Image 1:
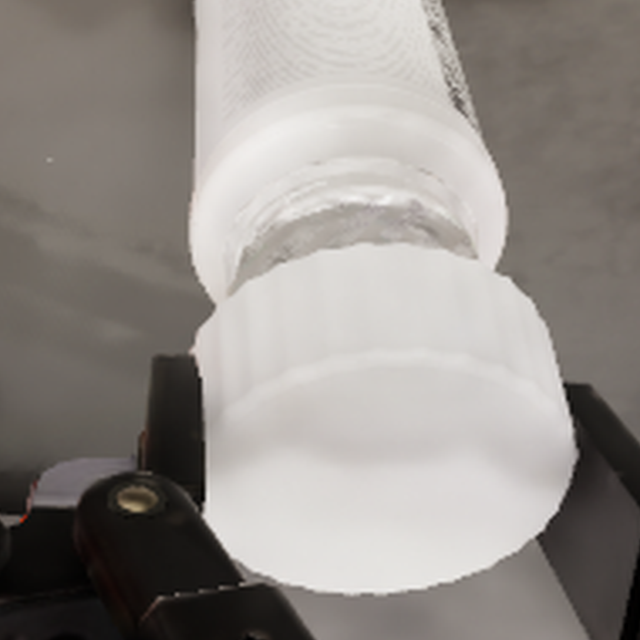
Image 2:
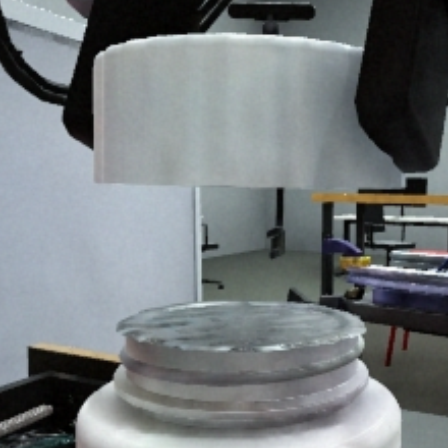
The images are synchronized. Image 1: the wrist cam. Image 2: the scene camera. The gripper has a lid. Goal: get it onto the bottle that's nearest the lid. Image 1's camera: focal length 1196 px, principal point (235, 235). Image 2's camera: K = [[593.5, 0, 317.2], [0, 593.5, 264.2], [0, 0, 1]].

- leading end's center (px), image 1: (366, 378)
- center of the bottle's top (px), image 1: (356, 298)
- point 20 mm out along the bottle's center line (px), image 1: (369, 392)
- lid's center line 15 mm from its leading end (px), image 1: (378, 463)
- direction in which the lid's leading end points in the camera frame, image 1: [-0.02, -0.66, 0.75]
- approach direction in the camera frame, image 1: [-0.02, -0.64, 0.77]
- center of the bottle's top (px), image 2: (245, 317)
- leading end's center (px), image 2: (253, 185)
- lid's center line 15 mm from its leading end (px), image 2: (253, 94)
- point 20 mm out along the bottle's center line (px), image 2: (245, 197)
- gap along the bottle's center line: 22 mm
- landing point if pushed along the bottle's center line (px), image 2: (253, 311)
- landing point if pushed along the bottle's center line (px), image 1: (352, 274)
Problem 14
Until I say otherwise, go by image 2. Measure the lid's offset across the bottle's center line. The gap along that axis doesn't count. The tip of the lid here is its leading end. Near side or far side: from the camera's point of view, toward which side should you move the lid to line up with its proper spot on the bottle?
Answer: Near side
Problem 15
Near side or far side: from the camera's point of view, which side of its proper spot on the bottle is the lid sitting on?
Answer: Far side
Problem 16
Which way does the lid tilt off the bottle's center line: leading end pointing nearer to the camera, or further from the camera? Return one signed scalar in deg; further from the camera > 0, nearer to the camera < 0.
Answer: 1
